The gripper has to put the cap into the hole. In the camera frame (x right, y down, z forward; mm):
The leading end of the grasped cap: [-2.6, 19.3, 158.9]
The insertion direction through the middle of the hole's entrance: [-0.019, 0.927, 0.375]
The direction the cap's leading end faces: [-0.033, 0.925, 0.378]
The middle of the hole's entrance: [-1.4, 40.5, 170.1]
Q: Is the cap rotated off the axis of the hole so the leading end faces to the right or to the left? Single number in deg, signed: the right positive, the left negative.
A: -0.8
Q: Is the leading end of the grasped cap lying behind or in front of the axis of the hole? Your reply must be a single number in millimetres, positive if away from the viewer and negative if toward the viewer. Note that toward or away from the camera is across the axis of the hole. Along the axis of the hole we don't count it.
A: -2.4
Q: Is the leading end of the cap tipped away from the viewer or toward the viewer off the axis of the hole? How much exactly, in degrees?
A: away, 0.2°
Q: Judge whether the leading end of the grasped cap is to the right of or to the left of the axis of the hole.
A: left
